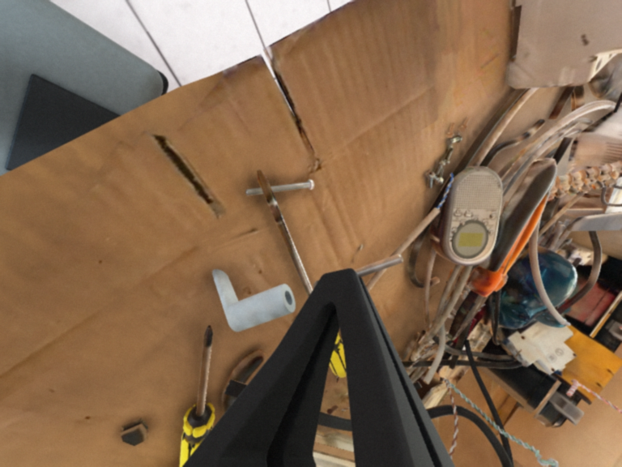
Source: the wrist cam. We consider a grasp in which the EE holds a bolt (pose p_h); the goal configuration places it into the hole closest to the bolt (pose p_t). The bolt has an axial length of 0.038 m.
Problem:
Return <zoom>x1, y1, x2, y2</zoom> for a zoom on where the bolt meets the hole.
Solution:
<zoom>250, 210, 380, 340</zoom>
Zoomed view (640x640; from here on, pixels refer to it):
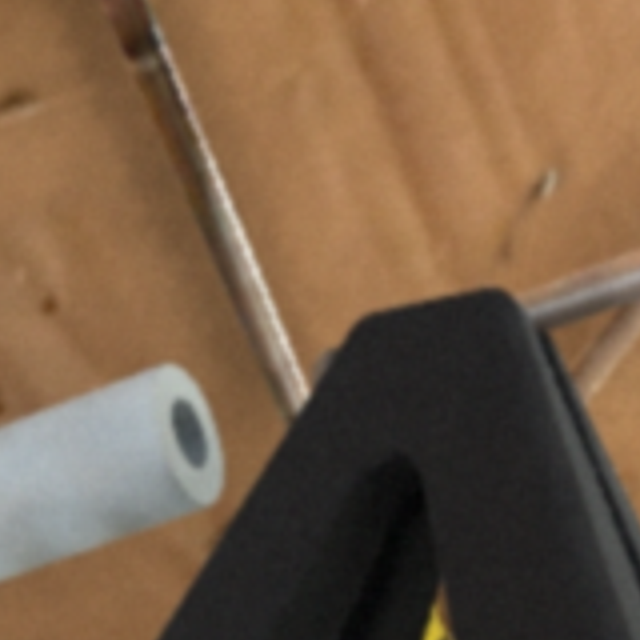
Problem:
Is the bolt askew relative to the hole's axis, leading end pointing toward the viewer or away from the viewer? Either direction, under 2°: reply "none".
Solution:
away
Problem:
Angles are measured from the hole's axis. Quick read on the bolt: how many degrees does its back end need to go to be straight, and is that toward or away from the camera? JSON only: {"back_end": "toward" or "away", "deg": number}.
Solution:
{"back_end": "away", "deg": 13}
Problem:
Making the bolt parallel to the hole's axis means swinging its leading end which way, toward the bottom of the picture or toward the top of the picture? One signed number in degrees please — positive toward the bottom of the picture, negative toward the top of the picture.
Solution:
0
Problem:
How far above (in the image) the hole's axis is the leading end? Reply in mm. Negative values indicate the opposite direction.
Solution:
-0.4
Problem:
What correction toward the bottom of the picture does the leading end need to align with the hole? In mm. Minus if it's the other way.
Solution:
-0.4
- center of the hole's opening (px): (189,432)
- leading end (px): (319,389)
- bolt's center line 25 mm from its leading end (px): (585,291)
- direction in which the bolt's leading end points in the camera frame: [-0.81, 0.41, 0.42]
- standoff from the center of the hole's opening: 12.7 mm
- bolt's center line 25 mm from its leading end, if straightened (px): (595,287)
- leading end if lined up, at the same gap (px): (318,385)
